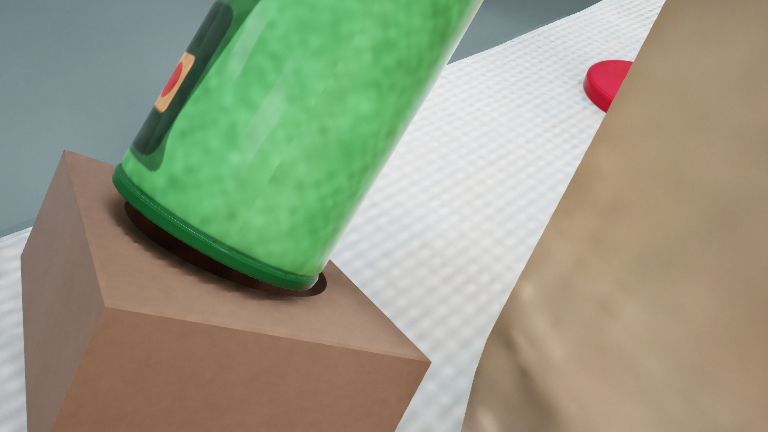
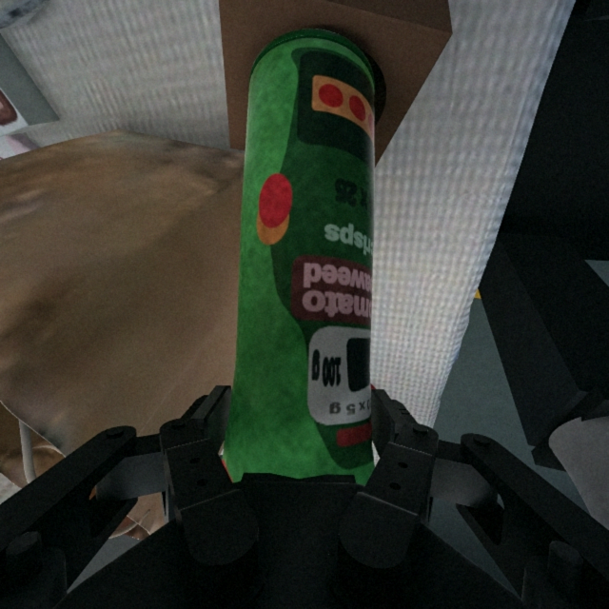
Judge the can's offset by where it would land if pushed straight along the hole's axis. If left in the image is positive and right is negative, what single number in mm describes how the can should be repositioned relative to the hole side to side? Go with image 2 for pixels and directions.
-8 mm

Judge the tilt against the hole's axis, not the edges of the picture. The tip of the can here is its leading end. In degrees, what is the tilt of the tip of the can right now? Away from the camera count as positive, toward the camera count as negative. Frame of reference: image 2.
-8°

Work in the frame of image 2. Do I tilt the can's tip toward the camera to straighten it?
No.

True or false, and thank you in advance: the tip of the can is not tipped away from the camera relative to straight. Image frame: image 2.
True

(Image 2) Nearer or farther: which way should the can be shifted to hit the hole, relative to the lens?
Farther
